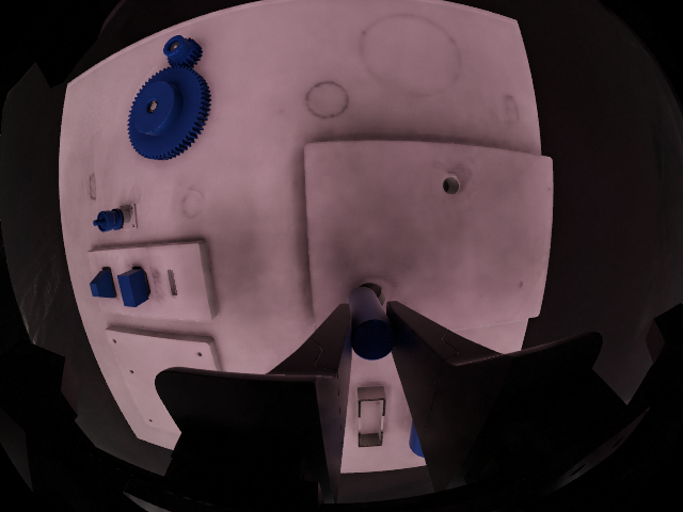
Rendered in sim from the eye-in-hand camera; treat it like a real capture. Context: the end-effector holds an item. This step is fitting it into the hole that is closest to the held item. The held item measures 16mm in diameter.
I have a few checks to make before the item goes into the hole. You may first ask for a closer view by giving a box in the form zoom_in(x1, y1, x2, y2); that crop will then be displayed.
zoom_in(280, 280, 410, 410)
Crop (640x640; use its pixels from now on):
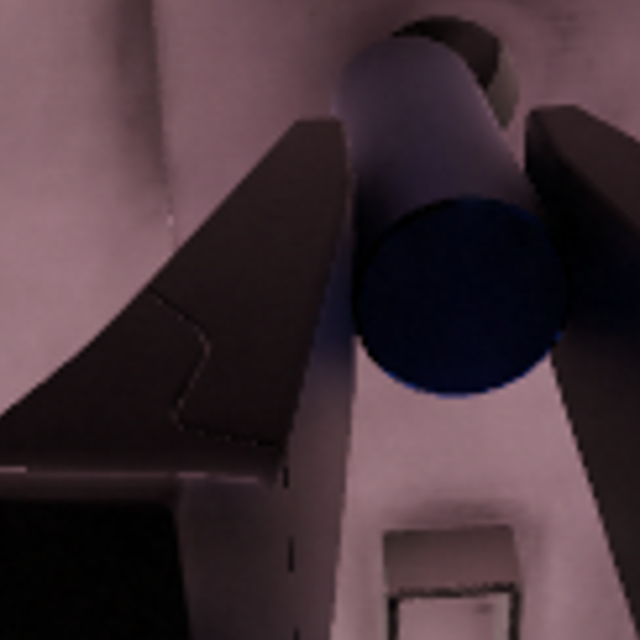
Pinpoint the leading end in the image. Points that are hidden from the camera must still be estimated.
(405, 106)
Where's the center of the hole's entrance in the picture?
(440, 92)
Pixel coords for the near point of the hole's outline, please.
(424, 19)
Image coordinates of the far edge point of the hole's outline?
(456, 162)
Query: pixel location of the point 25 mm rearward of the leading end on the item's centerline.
(428, 185)
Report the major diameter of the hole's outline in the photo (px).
159
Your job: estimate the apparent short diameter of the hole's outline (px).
145
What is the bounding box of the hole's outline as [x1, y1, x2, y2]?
[361, 17, 518, 164]
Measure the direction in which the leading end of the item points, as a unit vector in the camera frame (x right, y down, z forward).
[-0.01, -0.12, 0.99]
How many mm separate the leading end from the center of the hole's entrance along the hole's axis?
2 mm
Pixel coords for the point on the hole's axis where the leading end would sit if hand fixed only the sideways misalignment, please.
(442, 100)
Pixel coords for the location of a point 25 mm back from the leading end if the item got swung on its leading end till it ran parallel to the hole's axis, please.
(425, 211)
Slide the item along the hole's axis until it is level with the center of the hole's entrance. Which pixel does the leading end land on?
(403, 99)
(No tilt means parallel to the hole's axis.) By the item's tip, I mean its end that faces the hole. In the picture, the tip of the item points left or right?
left
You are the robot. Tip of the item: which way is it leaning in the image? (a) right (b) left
b
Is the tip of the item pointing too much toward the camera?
No
